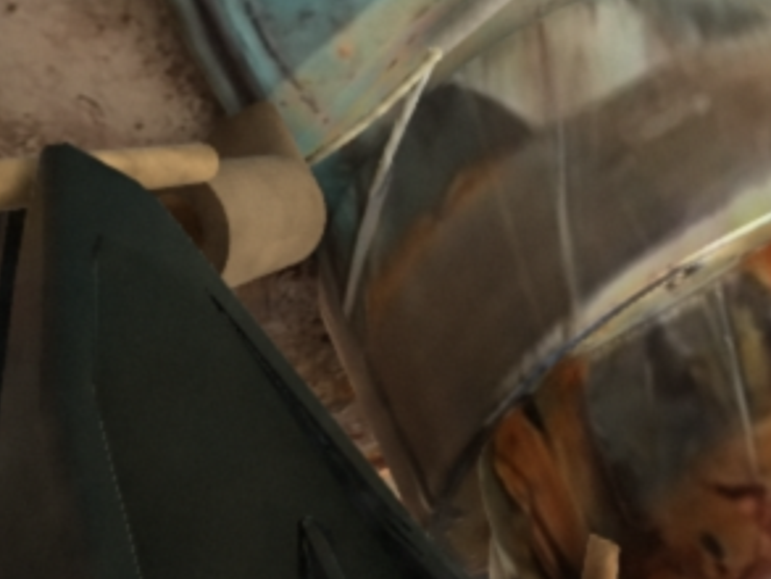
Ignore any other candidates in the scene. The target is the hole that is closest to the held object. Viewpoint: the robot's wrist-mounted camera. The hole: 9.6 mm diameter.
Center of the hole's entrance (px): (170, 233)
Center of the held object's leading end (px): (203, 162)
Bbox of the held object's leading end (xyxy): [188, 143, 218, 181]
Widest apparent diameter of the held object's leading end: 38 px
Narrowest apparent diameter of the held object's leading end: 30 px
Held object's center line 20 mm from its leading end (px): (87, 175)
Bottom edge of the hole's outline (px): (177, 273)
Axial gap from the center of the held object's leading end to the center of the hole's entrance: 1.6 mm
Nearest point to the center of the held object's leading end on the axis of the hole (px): (163, 235)
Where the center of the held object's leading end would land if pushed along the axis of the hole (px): (209, 161)
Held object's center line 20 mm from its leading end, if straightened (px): (101, 171)
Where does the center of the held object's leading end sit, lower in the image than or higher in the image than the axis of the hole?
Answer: Higher
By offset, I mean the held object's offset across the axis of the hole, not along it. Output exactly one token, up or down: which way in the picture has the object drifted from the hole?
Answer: up
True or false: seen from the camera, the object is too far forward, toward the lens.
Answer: True
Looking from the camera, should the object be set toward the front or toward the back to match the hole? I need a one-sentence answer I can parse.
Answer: It should be set toward the back.
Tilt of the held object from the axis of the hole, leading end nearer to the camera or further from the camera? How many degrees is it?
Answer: 5° nearer
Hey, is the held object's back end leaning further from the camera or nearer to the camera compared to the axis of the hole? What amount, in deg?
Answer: 5° further
